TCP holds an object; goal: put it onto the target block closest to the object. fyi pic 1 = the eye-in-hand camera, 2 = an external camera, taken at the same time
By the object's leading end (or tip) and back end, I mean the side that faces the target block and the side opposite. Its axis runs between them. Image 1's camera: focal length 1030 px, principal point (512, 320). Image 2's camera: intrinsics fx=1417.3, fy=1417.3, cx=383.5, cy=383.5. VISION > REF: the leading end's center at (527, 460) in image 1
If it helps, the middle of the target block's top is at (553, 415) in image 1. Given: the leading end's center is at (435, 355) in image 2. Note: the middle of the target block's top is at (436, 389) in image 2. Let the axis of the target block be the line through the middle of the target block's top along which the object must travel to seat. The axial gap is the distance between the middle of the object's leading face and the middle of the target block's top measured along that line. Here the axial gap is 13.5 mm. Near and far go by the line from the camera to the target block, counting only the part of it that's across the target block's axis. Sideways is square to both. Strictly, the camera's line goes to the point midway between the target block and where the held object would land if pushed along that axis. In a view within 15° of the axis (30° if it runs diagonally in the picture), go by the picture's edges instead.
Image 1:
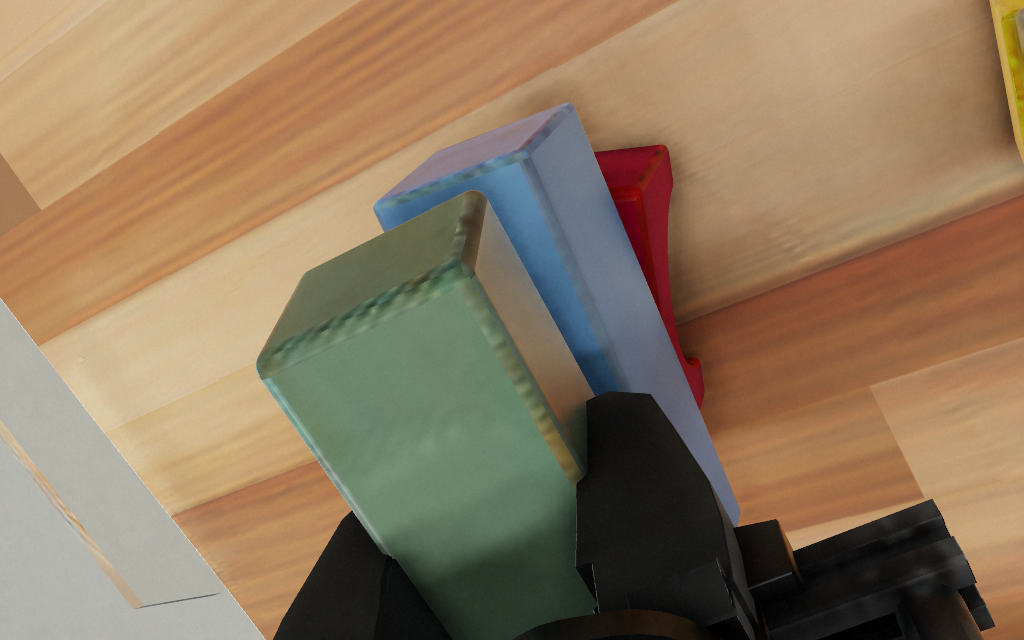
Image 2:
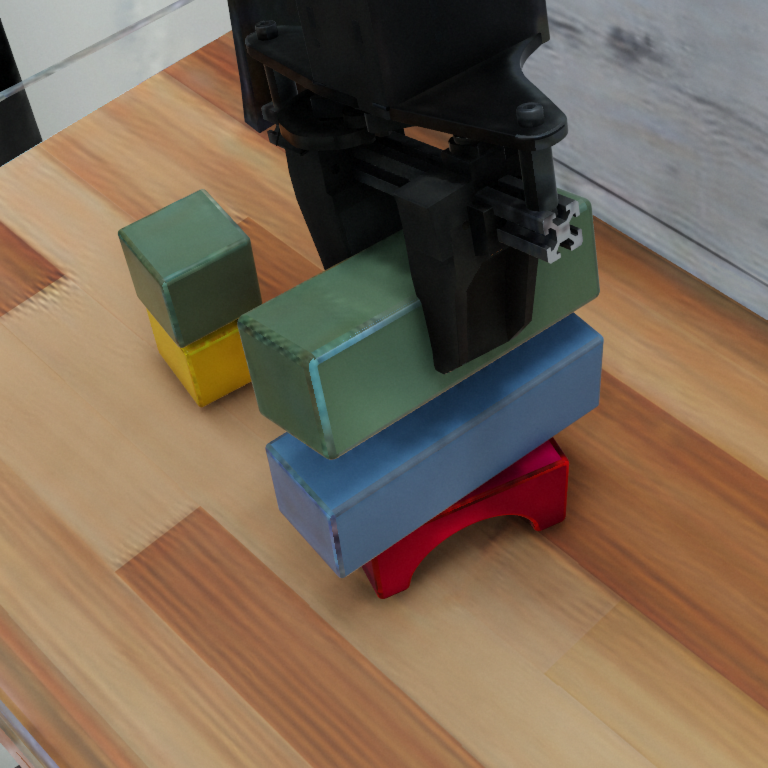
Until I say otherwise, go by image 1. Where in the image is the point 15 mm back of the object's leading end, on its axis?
(525, 517)

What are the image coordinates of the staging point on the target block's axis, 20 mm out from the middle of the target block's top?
(517, 484)

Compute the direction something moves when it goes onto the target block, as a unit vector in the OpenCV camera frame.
[0.30, -0.45, 0.84]

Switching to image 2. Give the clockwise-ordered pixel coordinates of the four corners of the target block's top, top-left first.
(261, 445), (528, 274), (604, 335), (331, 520)

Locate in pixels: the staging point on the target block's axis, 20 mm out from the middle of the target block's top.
(433, 337)

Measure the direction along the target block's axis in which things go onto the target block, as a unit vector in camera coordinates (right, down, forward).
[0.07, 0.64, 0.76]

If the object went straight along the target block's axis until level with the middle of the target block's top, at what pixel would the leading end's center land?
(437, 390)

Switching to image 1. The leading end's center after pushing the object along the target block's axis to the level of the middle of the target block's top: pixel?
(550, 415)

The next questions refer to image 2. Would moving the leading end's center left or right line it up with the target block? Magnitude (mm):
0.2 mm left

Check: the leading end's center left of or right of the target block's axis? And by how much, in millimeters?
0.2 mm right

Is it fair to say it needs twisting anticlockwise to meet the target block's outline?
No

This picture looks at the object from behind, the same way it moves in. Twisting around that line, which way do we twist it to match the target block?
Clockwise.

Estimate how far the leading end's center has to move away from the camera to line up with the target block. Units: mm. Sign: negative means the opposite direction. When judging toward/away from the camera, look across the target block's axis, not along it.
0.4

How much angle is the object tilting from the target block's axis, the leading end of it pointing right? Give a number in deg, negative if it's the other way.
5.5

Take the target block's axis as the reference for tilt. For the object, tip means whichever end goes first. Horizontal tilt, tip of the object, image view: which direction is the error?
Right

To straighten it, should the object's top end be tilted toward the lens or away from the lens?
Toward the lens, 15.3 degrees.

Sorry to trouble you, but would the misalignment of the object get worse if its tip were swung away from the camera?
No

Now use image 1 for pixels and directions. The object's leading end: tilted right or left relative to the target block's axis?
Left

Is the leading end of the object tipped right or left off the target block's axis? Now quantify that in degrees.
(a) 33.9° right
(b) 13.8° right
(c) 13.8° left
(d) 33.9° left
c
